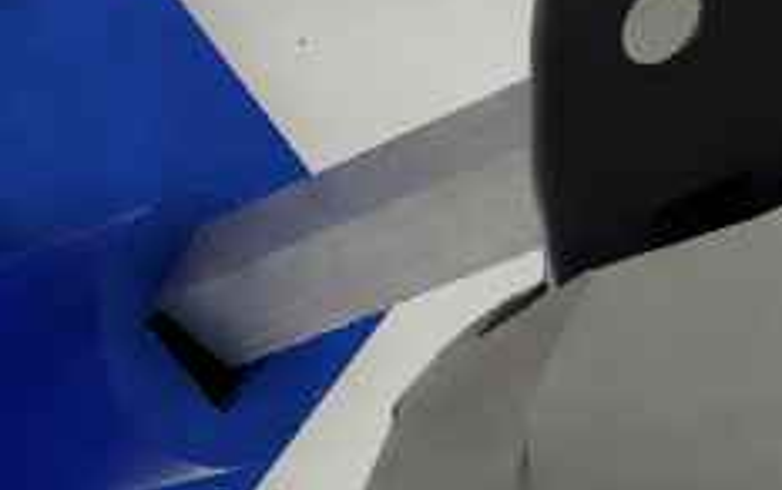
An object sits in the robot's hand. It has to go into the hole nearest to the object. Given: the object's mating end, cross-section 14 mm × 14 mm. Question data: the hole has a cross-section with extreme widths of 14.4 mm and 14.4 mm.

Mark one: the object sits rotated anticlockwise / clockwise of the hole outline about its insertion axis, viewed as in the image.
anticlockwise
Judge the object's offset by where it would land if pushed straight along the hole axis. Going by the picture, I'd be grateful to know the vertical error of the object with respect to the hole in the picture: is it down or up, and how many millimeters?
Up, 4.0 mm
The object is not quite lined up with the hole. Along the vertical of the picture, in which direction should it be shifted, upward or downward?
Downward
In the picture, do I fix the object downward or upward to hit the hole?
Fix it downward in the picture.
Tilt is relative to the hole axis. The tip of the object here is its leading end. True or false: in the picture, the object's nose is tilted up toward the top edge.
False
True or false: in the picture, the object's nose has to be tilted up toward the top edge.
True
